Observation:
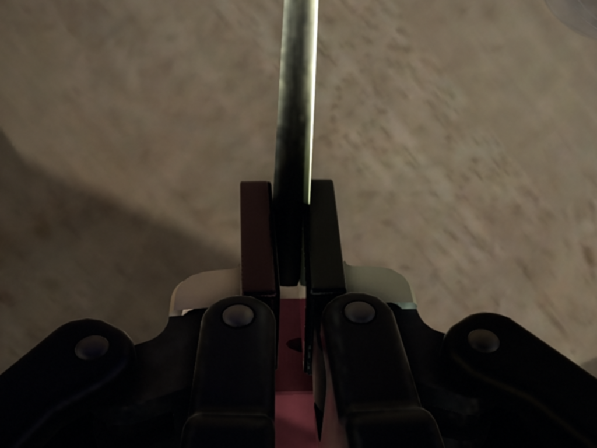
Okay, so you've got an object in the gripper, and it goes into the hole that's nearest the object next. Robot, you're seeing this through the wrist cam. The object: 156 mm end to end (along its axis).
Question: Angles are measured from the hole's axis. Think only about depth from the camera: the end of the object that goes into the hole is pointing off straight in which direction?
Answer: Away from the camera
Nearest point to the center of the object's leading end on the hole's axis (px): (316, 280)
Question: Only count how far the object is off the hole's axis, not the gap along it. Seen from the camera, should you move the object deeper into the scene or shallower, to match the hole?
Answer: Deeper
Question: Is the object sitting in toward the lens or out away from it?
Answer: in
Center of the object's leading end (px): (287, 285)
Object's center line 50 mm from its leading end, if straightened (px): (297, 50)
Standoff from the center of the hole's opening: 18.1 mm
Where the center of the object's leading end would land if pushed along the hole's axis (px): (284, 351)
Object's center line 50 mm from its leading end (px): (298, 60)
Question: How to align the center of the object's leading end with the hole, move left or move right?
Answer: Right
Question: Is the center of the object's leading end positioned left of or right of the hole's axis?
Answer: Left
